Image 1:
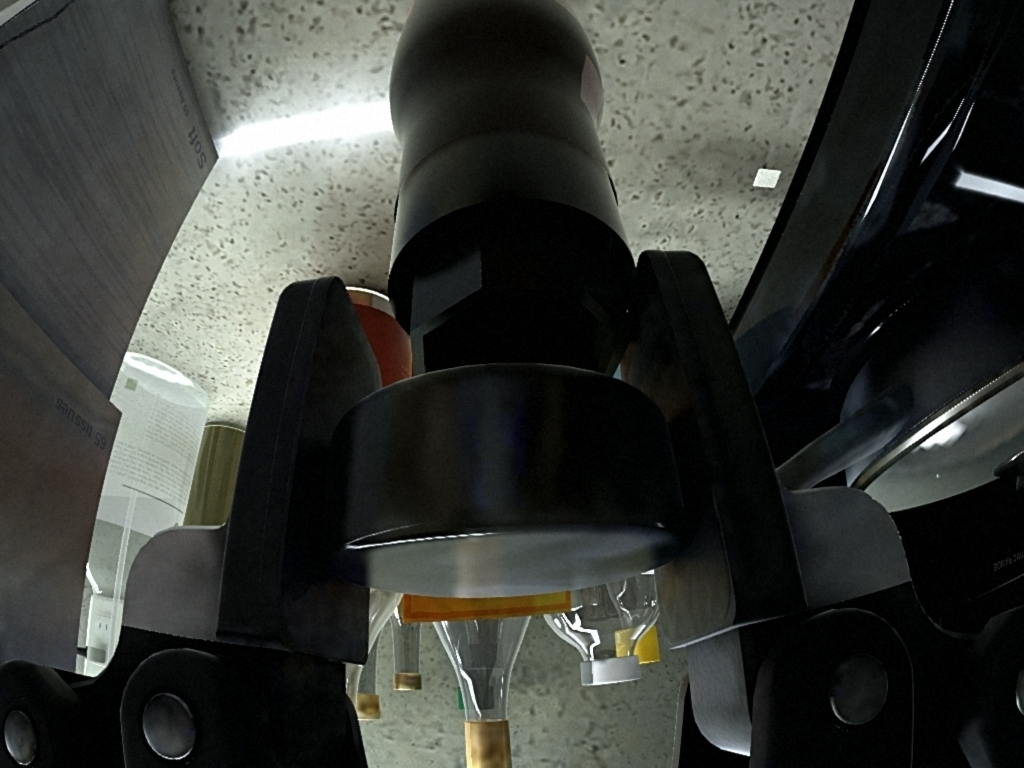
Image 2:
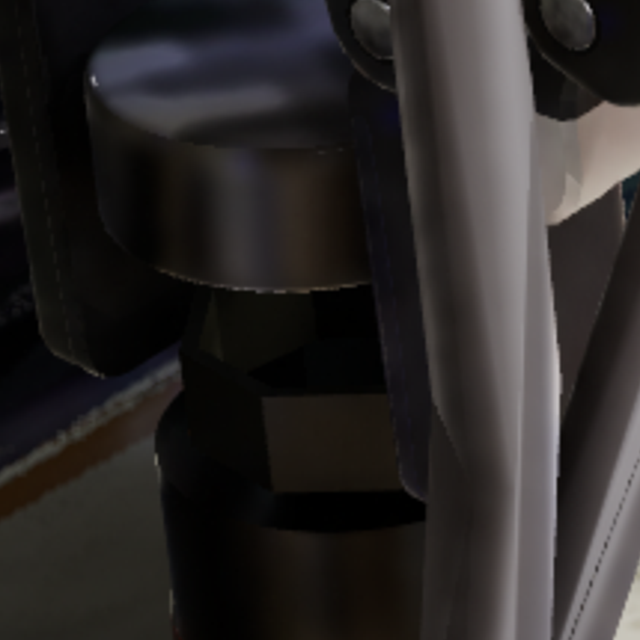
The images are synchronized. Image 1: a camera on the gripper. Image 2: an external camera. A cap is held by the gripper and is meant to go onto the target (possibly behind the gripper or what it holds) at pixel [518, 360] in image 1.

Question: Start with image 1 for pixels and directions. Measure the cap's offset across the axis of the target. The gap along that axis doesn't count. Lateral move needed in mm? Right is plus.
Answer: 2.6 mm
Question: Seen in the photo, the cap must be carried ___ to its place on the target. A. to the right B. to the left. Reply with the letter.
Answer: A
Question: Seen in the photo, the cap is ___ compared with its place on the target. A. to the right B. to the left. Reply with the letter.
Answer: B
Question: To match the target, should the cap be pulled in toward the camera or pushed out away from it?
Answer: Pushed out
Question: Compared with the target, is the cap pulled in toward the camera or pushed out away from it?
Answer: Pulled in
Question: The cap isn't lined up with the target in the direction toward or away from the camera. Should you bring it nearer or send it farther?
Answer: Farther
